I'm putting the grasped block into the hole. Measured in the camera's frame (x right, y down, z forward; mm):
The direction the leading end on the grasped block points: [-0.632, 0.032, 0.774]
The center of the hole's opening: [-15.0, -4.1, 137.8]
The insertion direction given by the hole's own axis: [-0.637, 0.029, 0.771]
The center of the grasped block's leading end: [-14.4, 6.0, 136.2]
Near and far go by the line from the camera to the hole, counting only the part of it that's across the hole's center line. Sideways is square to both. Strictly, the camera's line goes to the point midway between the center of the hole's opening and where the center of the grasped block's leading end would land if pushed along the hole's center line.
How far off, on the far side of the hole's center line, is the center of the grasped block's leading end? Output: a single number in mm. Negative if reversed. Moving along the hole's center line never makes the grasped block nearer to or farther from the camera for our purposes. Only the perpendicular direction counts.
-1
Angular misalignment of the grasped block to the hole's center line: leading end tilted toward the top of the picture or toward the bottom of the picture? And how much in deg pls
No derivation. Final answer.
0.2 deg down
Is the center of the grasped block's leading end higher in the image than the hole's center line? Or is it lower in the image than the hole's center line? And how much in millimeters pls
10 mm lower
